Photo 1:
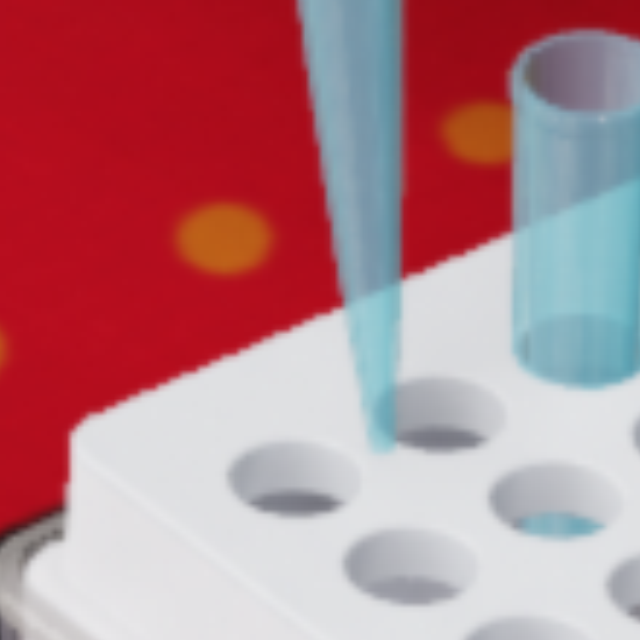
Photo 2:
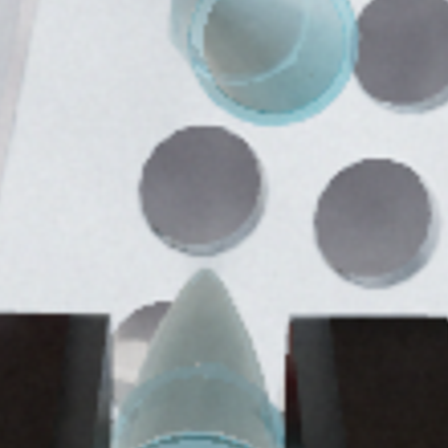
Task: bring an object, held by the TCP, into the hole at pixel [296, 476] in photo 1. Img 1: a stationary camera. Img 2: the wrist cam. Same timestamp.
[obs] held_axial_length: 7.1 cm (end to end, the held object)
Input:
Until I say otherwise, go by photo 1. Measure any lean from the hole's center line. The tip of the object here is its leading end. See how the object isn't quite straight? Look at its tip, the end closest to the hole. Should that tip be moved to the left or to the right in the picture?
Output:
Left
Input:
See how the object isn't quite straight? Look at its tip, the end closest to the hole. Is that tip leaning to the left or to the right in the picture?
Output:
Right
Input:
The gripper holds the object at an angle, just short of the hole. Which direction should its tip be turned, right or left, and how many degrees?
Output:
Left, 4 degrees
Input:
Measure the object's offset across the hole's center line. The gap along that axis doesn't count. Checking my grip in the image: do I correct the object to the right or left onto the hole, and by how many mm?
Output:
Left, 4.8 mm
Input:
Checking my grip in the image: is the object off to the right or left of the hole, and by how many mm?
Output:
Right, 4.8 mm
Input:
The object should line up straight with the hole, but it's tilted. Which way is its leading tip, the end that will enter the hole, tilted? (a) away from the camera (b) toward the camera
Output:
b
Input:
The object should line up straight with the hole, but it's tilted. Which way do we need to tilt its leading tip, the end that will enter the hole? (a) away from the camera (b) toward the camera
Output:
a
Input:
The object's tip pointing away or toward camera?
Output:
toward
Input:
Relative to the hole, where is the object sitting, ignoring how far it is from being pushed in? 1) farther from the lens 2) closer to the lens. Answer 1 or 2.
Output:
1
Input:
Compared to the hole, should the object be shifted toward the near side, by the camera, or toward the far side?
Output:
Toward the near side, 2.5 mm.
